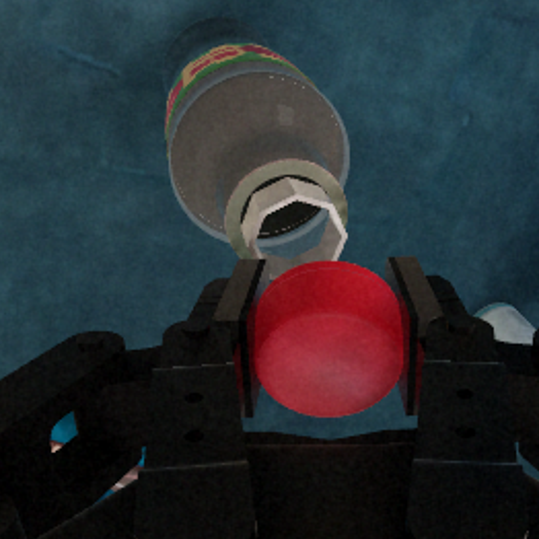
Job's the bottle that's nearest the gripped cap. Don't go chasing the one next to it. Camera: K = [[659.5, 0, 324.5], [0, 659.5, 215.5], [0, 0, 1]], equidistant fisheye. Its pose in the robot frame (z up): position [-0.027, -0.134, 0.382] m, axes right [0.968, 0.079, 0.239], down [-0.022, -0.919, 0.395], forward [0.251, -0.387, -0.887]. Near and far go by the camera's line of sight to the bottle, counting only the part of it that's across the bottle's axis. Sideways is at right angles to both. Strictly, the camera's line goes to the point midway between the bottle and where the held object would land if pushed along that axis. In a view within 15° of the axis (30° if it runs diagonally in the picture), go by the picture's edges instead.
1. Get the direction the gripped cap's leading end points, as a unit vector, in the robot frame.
[0.22, 0.10, -0.97]
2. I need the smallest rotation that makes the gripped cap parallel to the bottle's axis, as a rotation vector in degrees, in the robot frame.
[-6, 13, 0]
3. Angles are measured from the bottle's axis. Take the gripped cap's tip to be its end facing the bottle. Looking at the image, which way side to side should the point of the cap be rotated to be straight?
Left
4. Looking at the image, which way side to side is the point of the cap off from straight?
Right
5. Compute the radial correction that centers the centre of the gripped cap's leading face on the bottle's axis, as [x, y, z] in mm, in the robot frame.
[-0.8, 4.7, 0.0]
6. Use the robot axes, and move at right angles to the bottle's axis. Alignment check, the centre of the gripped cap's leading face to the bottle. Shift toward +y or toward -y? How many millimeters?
4.7 mm +y
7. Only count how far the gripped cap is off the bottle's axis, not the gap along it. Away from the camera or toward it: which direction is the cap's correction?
Toward the camera.
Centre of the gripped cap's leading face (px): [328, 320]
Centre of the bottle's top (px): [298, 241]
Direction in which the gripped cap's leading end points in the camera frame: [-0.01, -0.48, 0.88]
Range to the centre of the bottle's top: 16.3 cm
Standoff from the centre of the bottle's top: 29.1 mm
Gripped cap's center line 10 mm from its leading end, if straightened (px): [340, 346]
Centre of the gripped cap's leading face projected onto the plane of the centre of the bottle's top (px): [299, 258]
